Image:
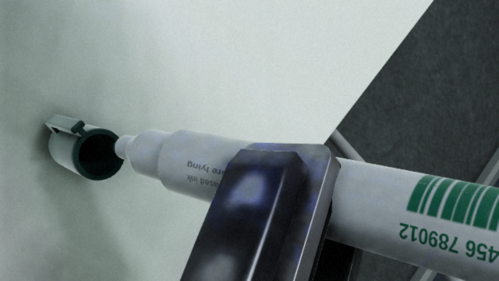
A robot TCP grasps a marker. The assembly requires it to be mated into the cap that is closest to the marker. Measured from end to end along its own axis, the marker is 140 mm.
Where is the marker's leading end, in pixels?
(116, 144)
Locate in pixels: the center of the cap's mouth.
(100, 154)
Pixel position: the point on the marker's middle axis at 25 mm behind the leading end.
(170, 158)
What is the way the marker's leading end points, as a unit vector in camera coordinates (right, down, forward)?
[-0.76, -0.14, 0.63]
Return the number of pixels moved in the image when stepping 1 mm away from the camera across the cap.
3.0
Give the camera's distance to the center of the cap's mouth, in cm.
17.2 cm
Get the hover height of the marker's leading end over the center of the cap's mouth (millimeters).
13.2
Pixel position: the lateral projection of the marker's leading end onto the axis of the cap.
(113, 159)
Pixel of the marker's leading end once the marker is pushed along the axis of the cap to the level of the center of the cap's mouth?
(102, 140)
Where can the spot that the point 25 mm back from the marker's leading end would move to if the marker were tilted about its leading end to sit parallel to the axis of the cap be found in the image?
(148, 153)
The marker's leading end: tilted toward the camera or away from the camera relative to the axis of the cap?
toward
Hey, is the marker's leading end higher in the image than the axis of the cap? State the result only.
yes
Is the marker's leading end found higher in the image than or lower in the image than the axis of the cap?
higher
